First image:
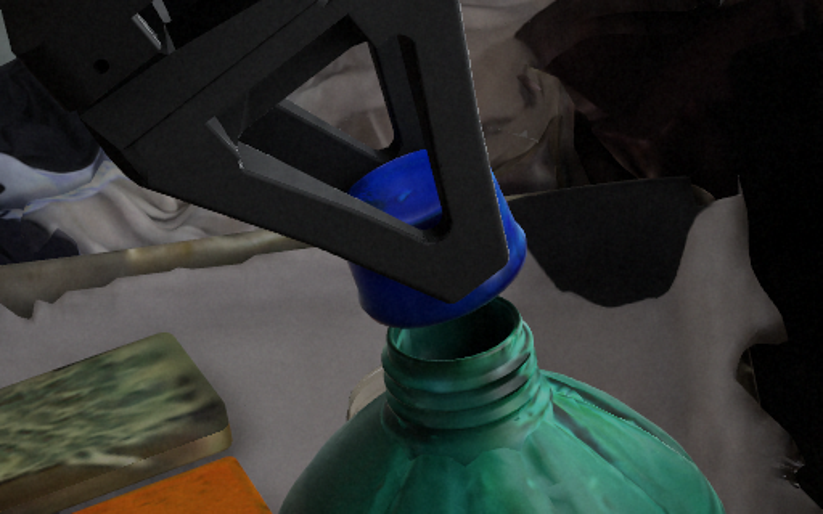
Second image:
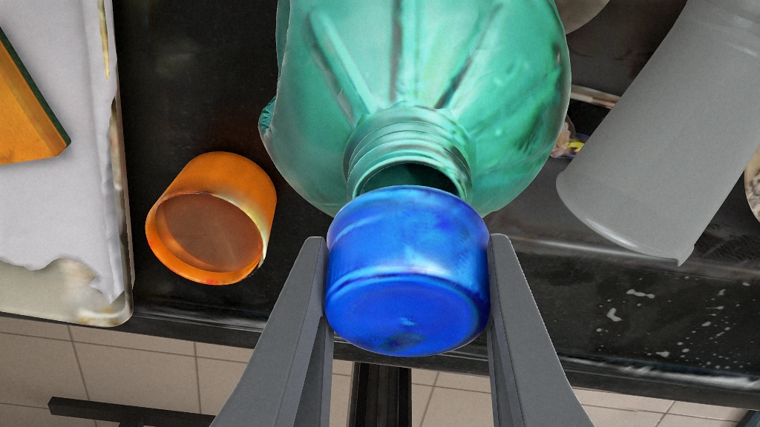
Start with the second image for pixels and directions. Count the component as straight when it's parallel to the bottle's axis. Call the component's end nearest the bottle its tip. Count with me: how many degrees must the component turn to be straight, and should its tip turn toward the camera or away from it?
12 degrees, away from the camera.

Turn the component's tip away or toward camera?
away

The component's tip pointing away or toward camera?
toward
